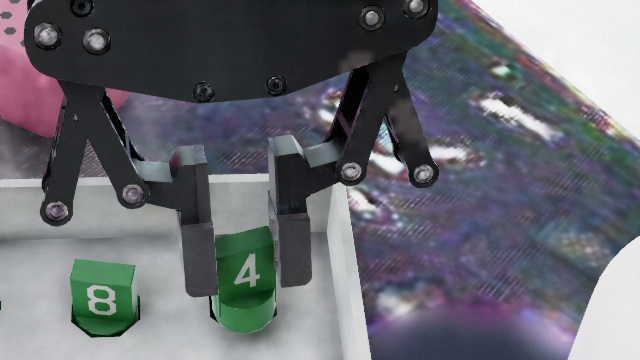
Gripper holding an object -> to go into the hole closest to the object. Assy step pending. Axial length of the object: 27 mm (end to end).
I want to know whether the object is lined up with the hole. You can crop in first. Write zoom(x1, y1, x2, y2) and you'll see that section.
zoom(150, 150, 360, 360)
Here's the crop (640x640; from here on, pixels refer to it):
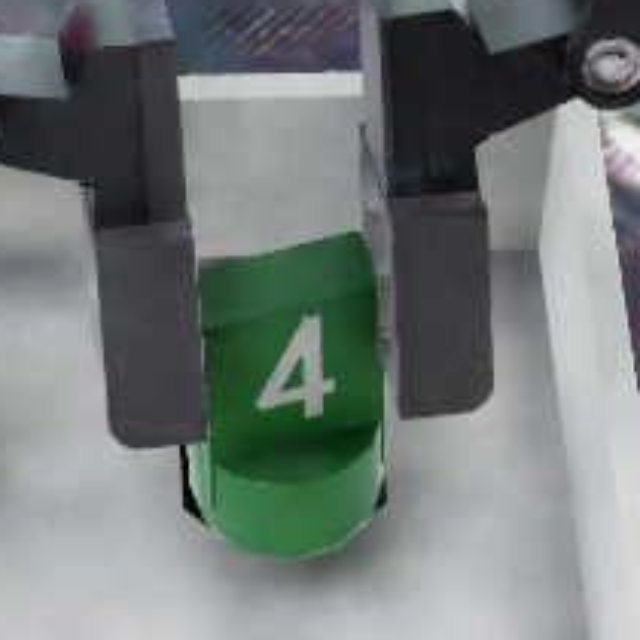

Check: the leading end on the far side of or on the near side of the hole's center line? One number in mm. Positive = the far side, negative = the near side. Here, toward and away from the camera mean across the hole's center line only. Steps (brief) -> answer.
Leading end at (287, 497), hole at (282, 470)
Gap along the axis ≈ 3.3 mm
Pushed straight in, it lands at (286, 520)
Its miss has a component of 49.2 px to the near side
Scale that way ≈ 9.44 px/mm
Offset = 49.2 / 9.44 = 5.2 mm
Answer: -5.2

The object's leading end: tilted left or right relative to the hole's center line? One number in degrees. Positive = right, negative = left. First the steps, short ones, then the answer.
Leading end at (287, 497)
20 mm back along its center line: (283, 337)
If it were straight, that would be at (296, 356)
The difference has a component of 14.1 px left
At about 12.21 px/mm, that's 14.1 / 12.21 = 1.2 mm
Its tail end leans asin(1.2 / 20) = 3° that way, so its leading end points right
Answer: 3

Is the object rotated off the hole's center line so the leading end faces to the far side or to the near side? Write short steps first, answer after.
Leading end at (287, 497)
20 mm back along its center line: (283, 337)
If it were straight, that would be at (296, 356)
The difference has a component of 18.5 px to the far side
At about 9.69 px/mm, that's 18.5 / 9.69 = 1.9 mm
Its tail end leans asin(1.9 / 20) = 5° that way, so its leading end points to the near side
Answer: near side
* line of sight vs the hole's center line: 36°
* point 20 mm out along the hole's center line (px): (290, 330)
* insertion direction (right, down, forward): [-0.08, 0.66, 0.75]
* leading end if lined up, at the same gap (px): (283, 448)
